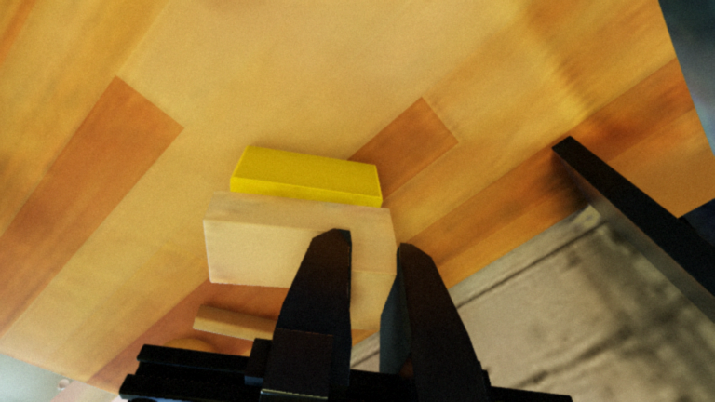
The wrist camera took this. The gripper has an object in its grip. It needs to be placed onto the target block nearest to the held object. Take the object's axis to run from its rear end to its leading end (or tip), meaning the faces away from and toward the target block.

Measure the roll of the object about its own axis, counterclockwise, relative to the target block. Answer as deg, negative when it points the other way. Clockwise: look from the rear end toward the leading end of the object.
+1
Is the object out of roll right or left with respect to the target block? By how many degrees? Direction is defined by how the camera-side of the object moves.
Left, 1°
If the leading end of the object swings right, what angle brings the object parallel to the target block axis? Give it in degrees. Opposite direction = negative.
+1
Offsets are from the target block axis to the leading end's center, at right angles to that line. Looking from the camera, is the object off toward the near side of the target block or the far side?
Near side
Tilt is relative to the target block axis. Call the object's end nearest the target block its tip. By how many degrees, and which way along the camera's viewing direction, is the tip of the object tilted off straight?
5° toward the camera
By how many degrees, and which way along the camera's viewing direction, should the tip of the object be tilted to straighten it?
5° away from the camera
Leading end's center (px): [302, 230]
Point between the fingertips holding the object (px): [368, 259]
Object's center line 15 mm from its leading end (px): [299, 262]
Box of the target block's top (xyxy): [229, 176, 384, 252]
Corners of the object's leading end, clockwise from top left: [215, 189], [389, 207], [372, 263], [220, 251]
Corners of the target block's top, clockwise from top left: [229, 176], [384, 198], [368, 252], [229, 236]
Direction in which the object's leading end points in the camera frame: [-0.05, -0.63, 0.78]
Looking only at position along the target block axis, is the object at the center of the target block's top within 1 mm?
No
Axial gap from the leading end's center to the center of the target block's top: 18.4 mm
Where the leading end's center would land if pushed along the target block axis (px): [305, 201]
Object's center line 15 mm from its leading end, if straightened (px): [298, 259]
